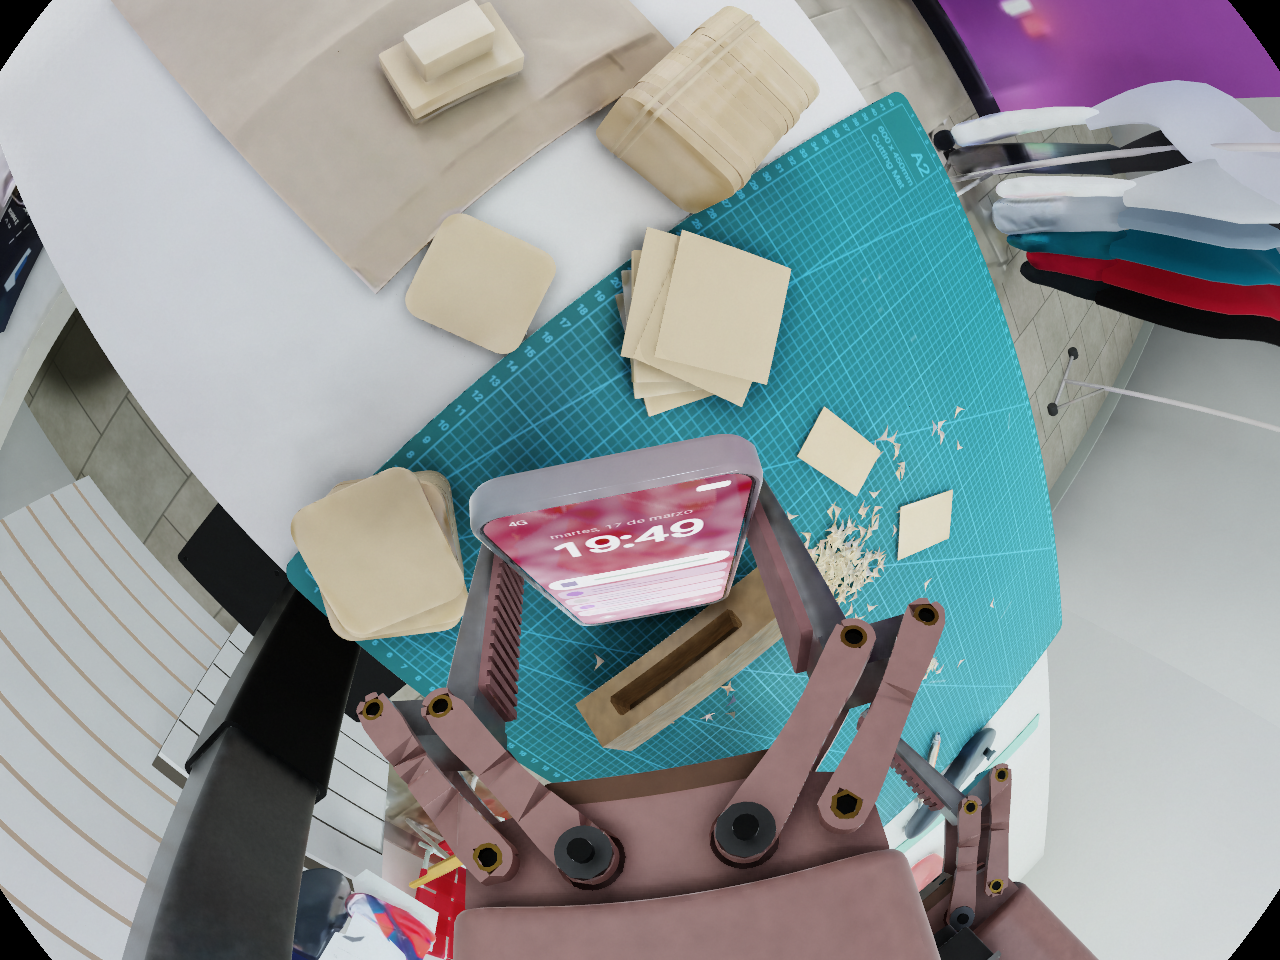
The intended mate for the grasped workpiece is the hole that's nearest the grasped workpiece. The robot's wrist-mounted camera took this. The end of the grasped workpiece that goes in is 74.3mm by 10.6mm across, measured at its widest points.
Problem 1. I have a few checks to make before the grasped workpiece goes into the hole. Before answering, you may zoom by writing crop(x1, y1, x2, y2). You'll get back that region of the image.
crop(390, 340, 920, 870)
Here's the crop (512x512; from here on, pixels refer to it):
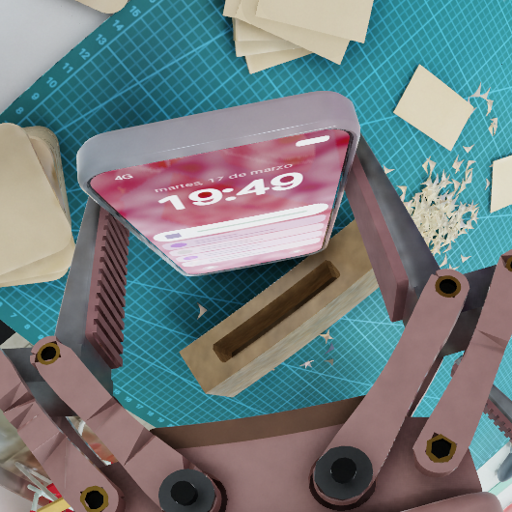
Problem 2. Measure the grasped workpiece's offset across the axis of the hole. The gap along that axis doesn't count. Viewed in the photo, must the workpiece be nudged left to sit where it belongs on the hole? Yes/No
No
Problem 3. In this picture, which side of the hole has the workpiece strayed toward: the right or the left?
It has strayed toward the left.
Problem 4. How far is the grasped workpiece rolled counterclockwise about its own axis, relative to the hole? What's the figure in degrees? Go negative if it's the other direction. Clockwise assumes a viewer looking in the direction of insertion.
-26
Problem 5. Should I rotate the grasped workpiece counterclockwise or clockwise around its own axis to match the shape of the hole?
Counterclockwise
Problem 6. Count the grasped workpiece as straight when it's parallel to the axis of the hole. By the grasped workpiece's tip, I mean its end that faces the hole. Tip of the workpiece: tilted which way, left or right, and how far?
10° to the left
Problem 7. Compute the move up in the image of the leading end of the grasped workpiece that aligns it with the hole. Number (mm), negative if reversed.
-28.3
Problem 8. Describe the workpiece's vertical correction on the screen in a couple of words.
Move it down
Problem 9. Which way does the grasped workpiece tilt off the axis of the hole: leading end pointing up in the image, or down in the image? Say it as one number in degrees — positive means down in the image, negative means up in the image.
-7
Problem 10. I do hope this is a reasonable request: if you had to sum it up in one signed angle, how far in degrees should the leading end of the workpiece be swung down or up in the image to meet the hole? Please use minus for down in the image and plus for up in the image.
-7°
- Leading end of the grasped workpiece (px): (253, 256)
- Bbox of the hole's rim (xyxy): [210, 258, 342, 364]
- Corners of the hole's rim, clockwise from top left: (210, 346), (328, 258), (342, 274), (222, 364)
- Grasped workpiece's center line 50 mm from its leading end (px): (245, 233)
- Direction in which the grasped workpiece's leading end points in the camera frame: [0.09, 0.43, 0.90]
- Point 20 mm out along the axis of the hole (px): (267, 303)
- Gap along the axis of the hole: 7.5 mm
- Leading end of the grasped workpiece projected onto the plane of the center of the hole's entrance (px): (257, 260)
